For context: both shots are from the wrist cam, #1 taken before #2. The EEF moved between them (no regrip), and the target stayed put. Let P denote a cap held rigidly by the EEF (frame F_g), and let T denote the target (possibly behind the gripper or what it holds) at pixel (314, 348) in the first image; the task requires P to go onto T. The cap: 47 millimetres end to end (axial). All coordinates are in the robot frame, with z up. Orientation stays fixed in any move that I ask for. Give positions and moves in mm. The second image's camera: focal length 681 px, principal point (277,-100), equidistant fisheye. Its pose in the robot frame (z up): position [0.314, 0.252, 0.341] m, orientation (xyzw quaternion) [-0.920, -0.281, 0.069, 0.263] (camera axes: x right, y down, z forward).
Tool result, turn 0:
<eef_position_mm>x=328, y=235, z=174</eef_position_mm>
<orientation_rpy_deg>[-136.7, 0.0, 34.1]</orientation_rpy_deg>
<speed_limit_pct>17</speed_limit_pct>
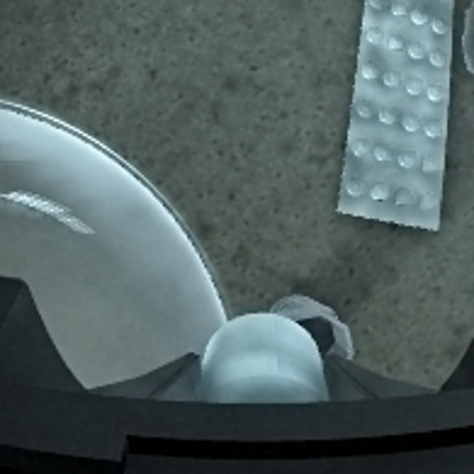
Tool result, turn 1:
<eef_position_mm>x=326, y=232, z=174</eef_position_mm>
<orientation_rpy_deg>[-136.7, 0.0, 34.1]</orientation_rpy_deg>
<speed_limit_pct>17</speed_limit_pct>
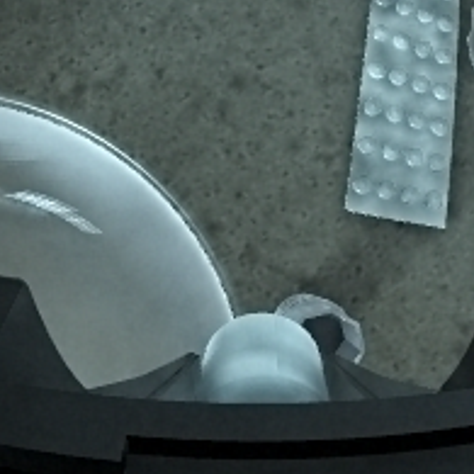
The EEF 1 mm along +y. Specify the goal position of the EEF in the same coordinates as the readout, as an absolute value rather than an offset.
x=326, y=233, z=174
